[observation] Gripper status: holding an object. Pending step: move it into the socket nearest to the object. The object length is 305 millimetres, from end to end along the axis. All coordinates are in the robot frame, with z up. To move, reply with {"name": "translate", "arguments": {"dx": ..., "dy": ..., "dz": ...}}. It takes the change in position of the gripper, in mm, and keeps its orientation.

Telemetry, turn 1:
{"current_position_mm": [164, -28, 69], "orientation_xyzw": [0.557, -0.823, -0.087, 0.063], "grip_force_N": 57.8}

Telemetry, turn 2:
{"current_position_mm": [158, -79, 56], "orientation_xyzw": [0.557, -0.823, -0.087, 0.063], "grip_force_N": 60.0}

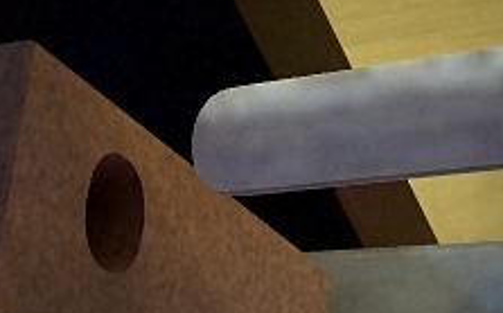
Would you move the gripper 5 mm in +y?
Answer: {"name": "translate", "arguments": {"dx": 0, "dy": 5, "dz": 0}}
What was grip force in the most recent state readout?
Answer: 60.0 N
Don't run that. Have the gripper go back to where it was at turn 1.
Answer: {"name": "translate", "arguments": {"dx": 6, "dy": 51, "dz": 13}}
